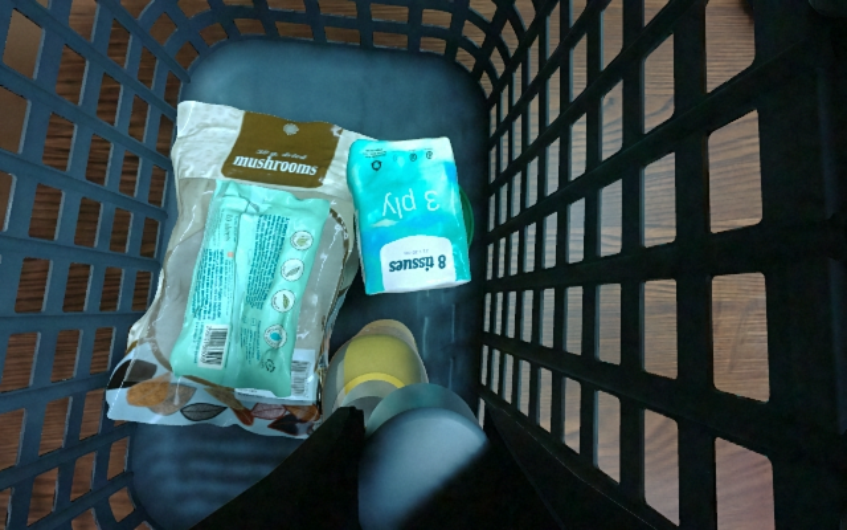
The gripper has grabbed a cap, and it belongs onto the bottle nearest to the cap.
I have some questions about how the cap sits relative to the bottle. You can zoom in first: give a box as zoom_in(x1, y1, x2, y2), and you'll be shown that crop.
zoom_in(280, 190, 620, 530)
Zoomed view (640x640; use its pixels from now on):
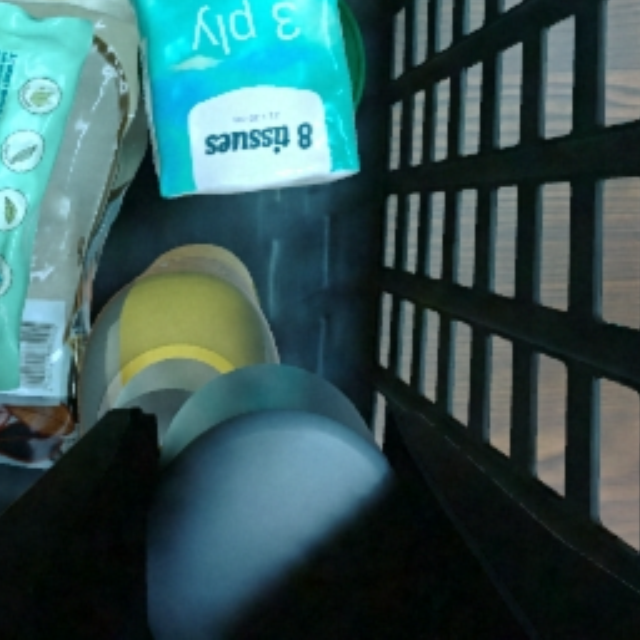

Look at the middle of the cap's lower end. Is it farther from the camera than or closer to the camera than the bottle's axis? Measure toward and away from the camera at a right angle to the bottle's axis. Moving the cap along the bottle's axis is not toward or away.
Closer

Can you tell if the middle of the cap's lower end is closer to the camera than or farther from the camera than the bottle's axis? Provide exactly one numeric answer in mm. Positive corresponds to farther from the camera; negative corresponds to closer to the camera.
-5.6

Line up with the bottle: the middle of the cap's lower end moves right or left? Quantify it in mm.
15.6 mm left

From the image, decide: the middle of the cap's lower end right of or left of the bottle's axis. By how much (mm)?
15.6 mm right

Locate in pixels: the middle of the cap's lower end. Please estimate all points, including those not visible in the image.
[268, 477]

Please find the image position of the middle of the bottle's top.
[167, 469]

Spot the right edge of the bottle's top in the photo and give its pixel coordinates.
[246, 470]

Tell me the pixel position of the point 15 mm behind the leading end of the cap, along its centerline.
[273, 520]

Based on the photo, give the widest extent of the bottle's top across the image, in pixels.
163

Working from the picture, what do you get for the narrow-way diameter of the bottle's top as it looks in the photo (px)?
153

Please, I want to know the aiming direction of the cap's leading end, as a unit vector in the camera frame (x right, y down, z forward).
[-0.05, 0.12, 0.99]

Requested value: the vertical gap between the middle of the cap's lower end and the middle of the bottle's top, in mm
18.9
